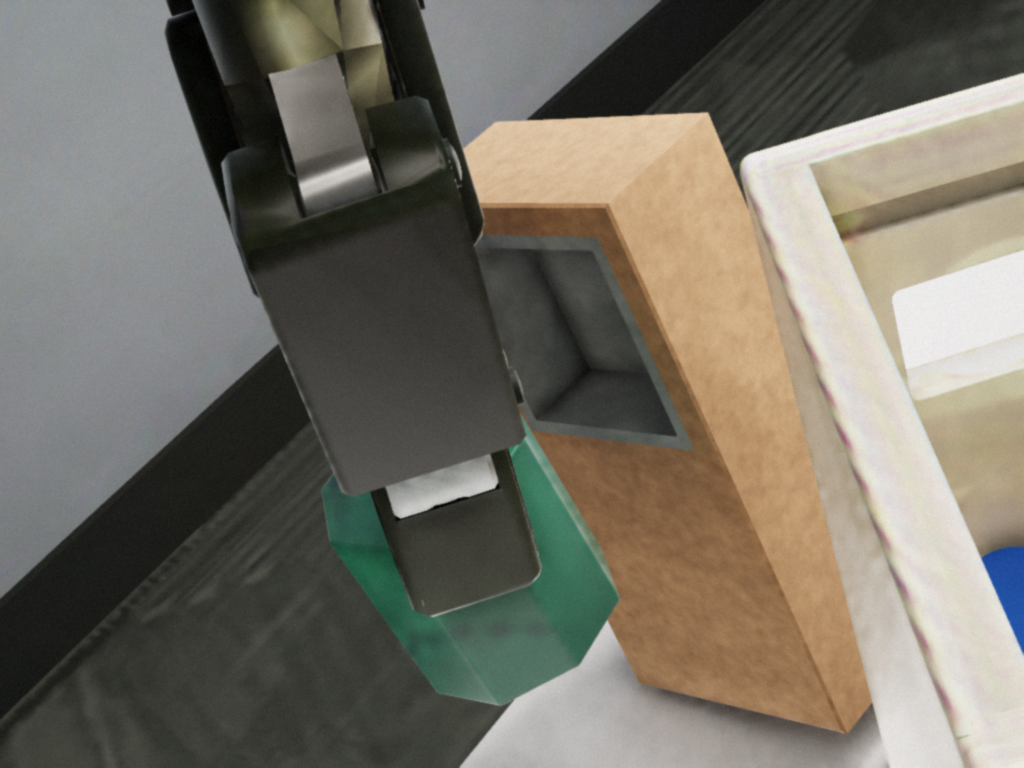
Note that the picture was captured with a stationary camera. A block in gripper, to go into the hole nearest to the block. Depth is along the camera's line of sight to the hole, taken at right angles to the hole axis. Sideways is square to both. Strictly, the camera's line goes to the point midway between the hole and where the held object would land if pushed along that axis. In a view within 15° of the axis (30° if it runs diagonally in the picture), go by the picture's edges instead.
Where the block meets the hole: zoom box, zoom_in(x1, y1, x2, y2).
zoom_in(270, 110, 860, 700)
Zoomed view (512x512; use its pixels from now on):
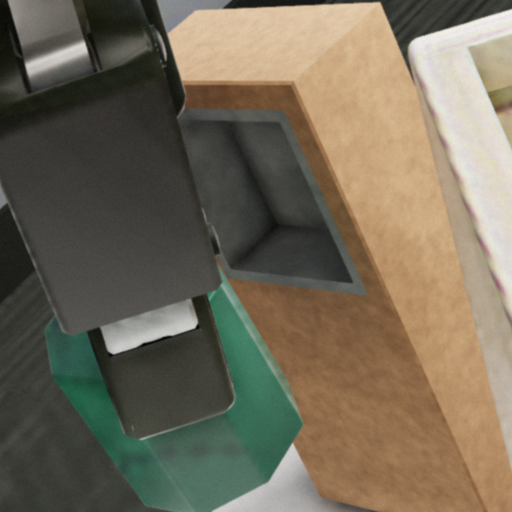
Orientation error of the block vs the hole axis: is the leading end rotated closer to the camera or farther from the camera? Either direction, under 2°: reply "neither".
neither
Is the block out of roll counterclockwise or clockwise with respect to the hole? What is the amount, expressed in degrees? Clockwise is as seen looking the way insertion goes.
2.7° clockwise
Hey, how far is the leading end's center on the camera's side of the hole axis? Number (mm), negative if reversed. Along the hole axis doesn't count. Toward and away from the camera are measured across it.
0
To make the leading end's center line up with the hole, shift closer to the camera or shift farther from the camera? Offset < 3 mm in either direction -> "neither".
neither
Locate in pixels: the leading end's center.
[219, 310]
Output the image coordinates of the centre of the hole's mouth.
[253, 200]
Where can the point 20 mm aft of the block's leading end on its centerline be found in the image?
[169, 381]
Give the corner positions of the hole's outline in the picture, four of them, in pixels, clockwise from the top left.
[155, 118], [279, 122], [354, 283], [230, 269]
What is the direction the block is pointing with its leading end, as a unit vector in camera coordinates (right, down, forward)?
[0.51, -0.69, 0.52]
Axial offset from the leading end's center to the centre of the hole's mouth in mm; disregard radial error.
25 mm
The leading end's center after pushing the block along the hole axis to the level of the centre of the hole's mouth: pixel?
[292, 239]
